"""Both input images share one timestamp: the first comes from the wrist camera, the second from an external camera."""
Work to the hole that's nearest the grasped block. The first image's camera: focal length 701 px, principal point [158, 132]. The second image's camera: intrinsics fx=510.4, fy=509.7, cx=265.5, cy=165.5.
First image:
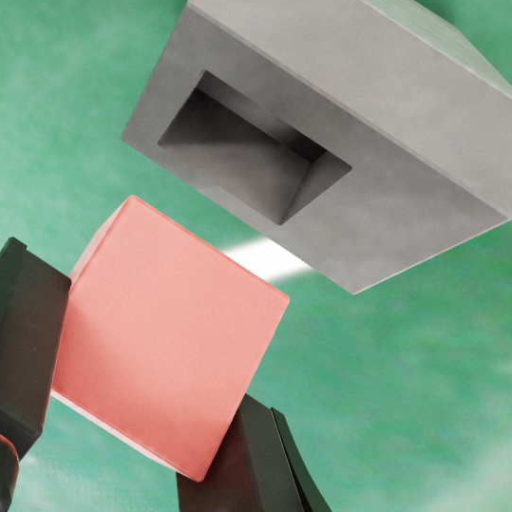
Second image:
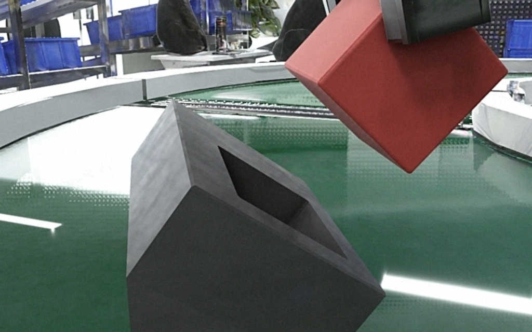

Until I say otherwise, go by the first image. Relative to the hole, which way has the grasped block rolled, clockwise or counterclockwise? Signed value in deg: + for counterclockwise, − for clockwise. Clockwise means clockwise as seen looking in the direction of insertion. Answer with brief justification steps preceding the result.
Across its leading end, its midline runs from [113, 211] to [256, 305]
Matched to the hole, that would run from [112, 212] to [258, 304]
So it's rolled about 4° clockwise
Final answer: -4
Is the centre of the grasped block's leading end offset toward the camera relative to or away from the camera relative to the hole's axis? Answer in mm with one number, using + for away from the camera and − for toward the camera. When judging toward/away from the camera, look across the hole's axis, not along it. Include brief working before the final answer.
The first image: leading end at [185, 258], hole at [245, 154]
The second image: leading end at [341, 116], hole at [278, 199]
Let g be the gap along the axis, d the offset away from the first image's camera, and s the offset to the right in the first image
s ≈ 0.3 mm
In the first image it looks 24.5 mm out along the axis: 0.84 g + 0.54 d = 24.5
In the second image it looks 0.1 mm across the axis (right is positive): 0.84 d - 0.55 s = 0.1
Solving: g = 29.0 mm, d = 0.3 mm
Final answer: 0.3
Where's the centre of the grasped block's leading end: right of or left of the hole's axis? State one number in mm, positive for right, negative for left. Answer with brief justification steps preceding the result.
Leading end at [185, 258], hole at [245, 154]
Gap along the axis ≈ 29.1 mm
Pushed straight in, it lands at [245, 156]
Its miss has a component of 1.5 px right
Scale that way ≈ 4.46 px/mm
Offset = 1.5 / 4.46 = 0.3 mm
Final answer: 0.3
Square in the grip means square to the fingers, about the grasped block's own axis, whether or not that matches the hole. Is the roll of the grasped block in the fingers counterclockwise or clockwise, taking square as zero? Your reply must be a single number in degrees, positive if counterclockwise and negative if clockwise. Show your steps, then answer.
Across its leading end, its midline runs from [113, 211] to [256, 305]
Square in the fingers, that would run from [116, 209] to [252, 305]
So it's rolled about 7° counterclockwise
Final answer: 7
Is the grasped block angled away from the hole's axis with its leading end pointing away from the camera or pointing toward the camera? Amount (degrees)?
Toward, 8°
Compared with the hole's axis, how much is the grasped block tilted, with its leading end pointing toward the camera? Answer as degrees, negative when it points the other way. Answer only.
8
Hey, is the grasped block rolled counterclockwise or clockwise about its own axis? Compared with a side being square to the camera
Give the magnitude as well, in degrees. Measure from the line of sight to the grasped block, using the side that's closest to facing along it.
Clockwise, 10°
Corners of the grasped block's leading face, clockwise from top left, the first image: [132, 191], [293, 297], [227, 311], [98, 227]
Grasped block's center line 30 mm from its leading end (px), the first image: [109, 393]
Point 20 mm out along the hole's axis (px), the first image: [204, 223]
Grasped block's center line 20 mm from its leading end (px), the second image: [392, 61]
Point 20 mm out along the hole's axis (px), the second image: [321, 142]
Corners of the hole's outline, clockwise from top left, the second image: [217, 144], [308, 200], [349, 260], [238, 196]
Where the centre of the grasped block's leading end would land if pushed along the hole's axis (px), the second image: [279, 198]
